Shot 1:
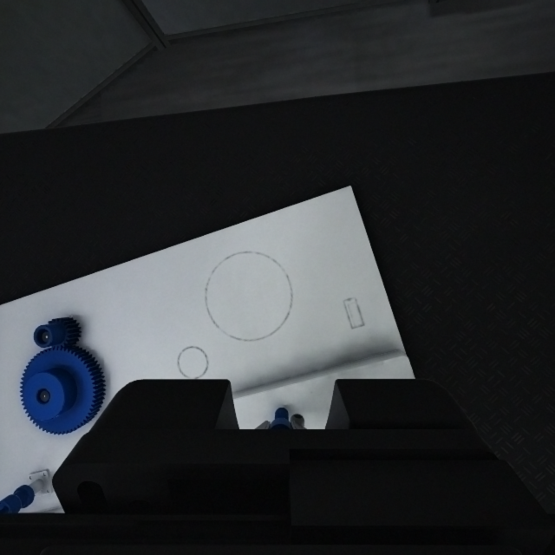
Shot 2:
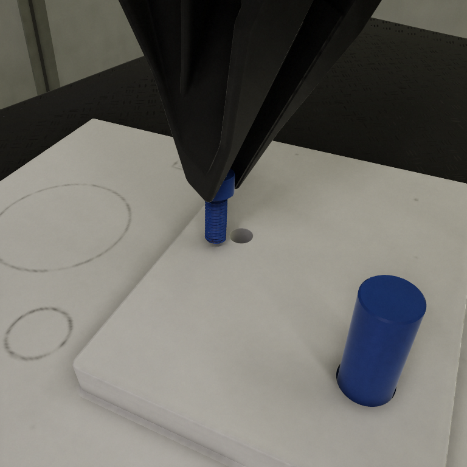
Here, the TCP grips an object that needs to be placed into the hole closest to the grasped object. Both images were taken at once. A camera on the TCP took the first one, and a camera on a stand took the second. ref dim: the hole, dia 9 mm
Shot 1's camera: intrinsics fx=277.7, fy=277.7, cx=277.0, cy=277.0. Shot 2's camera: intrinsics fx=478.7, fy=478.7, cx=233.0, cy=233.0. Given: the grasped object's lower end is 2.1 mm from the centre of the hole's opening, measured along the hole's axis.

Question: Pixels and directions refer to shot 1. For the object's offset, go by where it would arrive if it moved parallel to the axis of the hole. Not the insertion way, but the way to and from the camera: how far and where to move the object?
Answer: 2.9 mm farther from the camera
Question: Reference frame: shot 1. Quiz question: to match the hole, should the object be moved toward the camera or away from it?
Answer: Away from it
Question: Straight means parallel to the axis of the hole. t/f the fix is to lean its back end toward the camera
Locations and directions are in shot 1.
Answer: false
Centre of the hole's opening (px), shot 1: (297, 421)
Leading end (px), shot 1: (281, 414)
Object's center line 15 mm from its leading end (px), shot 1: (280, 425)
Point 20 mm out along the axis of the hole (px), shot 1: (294, 439)
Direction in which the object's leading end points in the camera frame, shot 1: [0.05, 0.07, 1.00]
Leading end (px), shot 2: (215, 237)
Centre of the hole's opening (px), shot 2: (241, 235)
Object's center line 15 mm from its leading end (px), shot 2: (215, 204)
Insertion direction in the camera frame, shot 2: [0.01, 0.76, 0.65]
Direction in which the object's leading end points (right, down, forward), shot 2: [-0.03, 0.82, 0.57]
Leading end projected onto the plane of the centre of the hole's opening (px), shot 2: (215, 241)
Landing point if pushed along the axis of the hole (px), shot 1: (282, 412)
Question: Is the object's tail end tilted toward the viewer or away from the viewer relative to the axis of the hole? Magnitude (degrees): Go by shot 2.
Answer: Away, 5°
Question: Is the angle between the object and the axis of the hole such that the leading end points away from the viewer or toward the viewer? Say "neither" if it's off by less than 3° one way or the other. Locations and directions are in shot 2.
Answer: Toward
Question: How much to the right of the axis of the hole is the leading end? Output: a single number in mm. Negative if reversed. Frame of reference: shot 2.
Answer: -10.0
